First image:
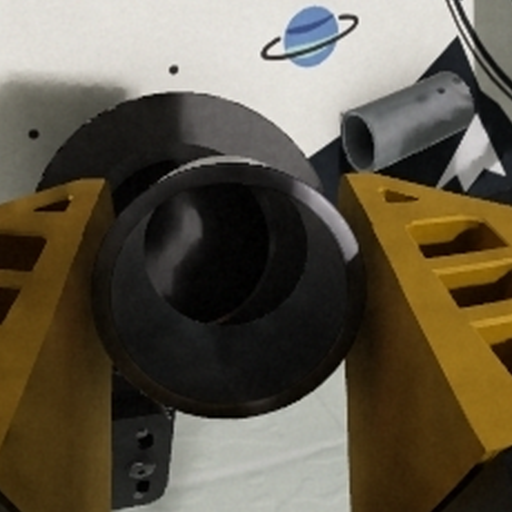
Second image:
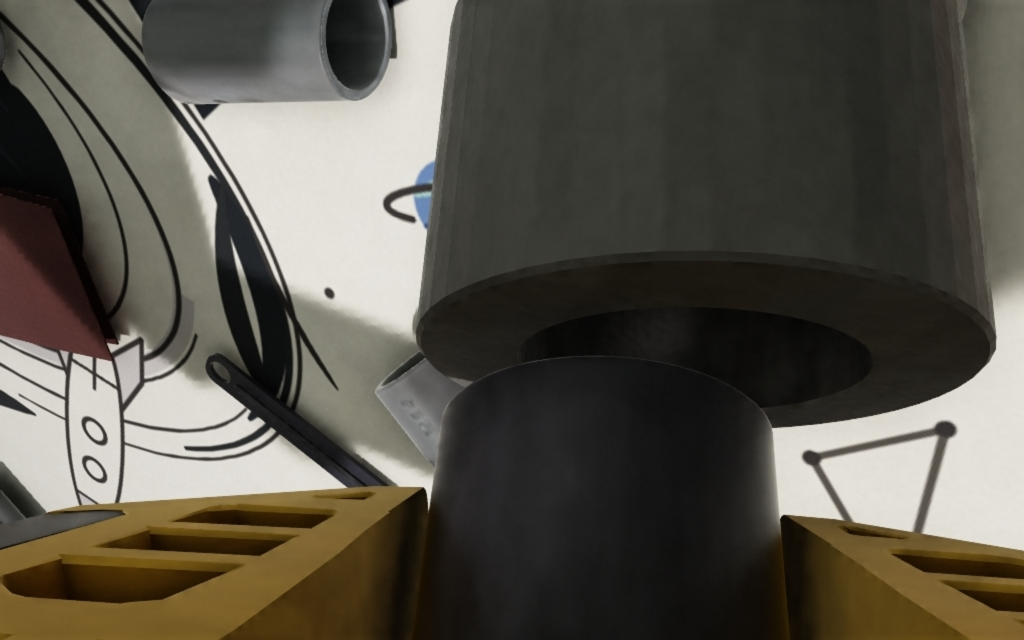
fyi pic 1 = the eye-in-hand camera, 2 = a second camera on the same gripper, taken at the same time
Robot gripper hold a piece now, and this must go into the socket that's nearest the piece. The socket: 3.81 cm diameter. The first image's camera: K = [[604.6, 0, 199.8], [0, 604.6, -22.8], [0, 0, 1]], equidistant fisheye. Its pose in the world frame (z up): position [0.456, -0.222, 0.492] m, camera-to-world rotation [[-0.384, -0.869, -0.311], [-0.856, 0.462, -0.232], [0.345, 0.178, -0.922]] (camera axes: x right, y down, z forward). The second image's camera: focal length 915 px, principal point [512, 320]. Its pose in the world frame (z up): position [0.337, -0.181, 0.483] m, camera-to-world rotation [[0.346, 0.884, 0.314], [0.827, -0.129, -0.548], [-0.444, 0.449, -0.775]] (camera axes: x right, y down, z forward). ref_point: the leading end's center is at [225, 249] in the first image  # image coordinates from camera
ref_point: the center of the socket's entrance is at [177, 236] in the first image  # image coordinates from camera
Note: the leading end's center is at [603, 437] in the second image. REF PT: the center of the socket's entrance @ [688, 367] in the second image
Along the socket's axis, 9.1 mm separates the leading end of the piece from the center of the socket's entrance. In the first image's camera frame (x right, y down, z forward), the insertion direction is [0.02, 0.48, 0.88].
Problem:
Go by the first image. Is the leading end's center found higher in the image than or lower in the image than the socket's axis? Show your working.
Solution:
Leading end at [225, 249], socket at [177, 236]
Gap along the axis ≈ 9.1 mm
Pushed straight in, it lands at [224, 252]
Its miss has a component of 15.5 px toward the bottom of the picture
Scale that way ≈ 5.02 px/mm
Offset = 15.5 / 5.02 = 3.1 mm
Answer: lower

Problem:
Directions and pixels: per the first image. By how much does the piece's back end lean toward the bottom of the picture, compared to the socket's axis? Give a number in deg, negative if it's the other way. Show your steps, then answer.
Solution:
Leading end at [225, 249]
30 mm back along its center line: [229, 288]
If it were straight, that would be at [229, 237]
The difference has a component of 51.7 px toward the bottom of the picture
At about 7.43 px/mm, that's 51.7 / 7.43 = 7.0 mm
Its back end leans asin(7.0 / 30) = 13° that way, so its leading end points toward the top of the picture
Answer: 13

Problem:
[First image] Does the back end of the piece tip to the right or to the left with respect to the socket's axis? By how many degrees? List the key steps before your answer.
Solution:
Leading end at [225, 249]
30 mm back along its center line: [229, 288]
If it were straight, that would be at [229, 237]
The difference has a component of 0.3 px to the left
At about 7.71 px/mm, that's 0.3 / 7.71 = 0.0 mm
Its back end leans asin(0.0 / 30) = 0° that way
Answer: 0°

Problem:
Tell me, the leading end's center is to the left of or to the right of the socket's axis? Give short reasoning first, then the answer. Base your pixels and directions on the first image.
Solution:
Leading end at [225, 249], socket at [177, 236]
Gap along the axis ≈ 9.1 mm
Pushed straight in, it lands at [224, 252]
Its miss has a component of 47.6 px to the right
Scale that way ≈ 5.19 px/mm
Offset = 47.6 / 5.19 = 9.2 mm
Answer: right
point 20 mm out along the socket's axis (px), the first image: [169, 227]
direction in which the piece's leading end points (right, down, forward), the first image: [0.02, 0.27, 0.96]
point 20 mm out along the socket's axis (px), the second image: [687, 552]
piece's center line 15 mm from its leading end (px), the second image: [599, 579]
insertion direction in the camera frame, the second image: [0.07, -0.94, 0.33]
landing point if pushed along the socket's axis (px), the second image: [607, 354]

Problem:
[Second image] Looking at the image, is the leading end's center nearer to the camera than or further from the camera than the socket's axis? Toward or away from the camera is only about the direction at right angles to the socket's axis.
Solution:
nearer
